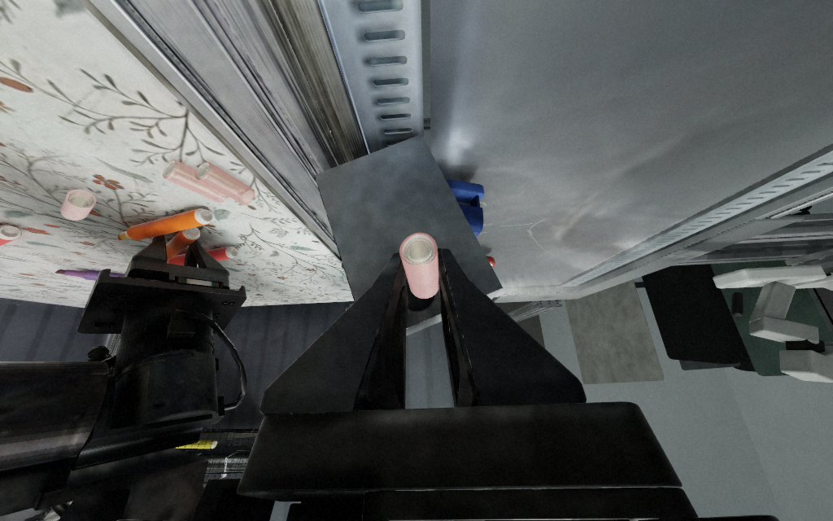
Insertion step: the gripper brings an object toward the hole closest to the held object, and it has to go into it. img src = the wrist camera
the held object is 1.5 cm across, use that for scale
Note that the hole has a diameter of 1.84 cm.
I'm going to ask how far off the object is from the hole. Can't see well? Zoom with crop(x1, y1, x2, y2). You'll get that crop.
crop(400, 220, 500, 320)
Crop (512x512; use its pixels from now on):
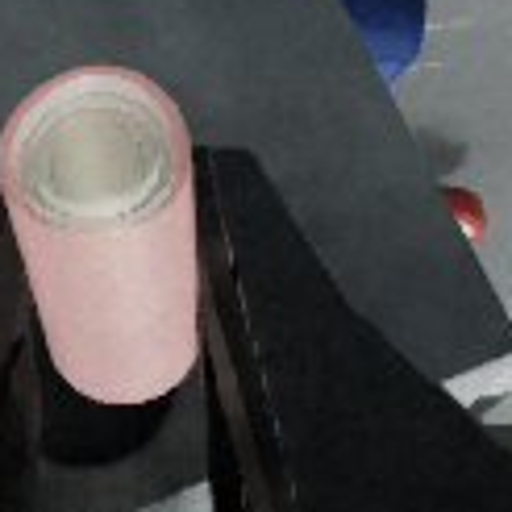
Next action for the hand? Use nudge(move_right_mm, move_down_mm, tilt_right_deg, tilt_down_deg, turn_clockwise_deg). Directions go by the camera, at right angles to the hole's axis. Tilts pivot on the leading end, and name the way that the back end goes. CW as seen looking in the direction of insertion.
nudge(-4.3, 3.0, 1, 10, 0)
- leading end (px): (124,332)
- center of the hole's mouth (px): (85,376)
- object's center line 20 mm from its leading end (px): (108,238)
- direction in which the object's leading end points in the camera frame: [0.09, 0.48, 0.87]
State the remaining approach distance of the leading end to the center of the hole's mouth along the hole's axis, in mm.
Hard to tell from nearly end-on: probably 1 to 15 mm. A side view would help.
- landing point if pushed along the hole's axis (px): (127,345)
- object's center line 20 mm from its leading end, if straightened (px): (112,275)
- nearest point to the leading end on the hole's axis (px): (80,363)
